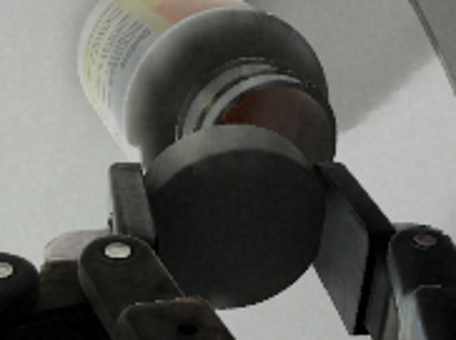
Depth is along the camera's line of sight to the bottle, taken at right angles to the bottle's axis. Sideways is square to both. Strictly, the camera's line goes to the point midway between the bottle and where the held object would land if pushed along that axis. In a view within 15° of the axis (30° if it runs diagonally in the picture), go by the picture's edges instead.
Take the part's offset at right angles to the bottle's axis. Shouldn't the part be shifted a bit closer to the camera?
No
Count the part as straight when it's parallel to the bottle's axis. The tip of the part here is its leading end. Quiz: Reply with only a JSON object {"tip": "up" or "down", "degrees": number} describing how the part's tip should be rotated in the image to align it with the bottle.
{"tip": "down", "degrees": 11}
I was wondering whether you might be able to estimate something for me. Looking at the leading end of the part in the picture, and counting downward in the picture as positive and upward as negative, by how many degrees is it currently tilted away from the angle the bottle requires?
-11°
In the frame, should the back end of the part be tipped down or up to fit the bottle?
up
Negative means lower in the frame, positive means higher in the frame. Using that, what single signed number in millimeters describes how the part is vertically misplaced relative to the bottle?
-16.1 mm
